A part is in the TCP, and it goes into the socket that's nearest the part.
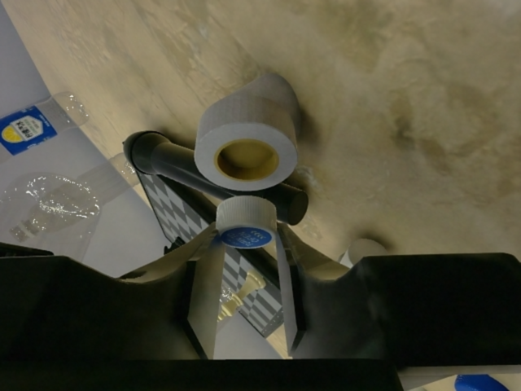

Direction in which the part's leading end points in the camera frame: [-0.01, -0.85, 0.53]
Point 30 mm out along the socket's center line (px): (246, 210)
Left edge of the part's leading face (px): (217, 210)
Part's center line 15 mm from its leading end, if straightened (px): (246, 237)
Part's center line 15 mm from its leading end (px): (246, 237)
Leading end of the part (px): (246, 210)
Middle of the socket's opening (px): (246, 162)
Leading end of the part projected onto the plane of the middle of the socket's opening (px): (246, 172)
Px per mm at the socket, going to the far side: 1.2
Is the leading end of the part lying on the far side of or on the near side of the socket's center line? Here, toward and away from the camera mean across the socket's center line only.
Far side
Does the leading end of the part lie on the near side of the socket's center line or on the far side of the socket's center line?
Far side
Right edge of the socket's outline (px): (275, 162)
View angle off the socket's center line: 50 degrees
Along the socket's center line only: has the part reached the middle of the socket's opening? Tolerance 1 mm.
No
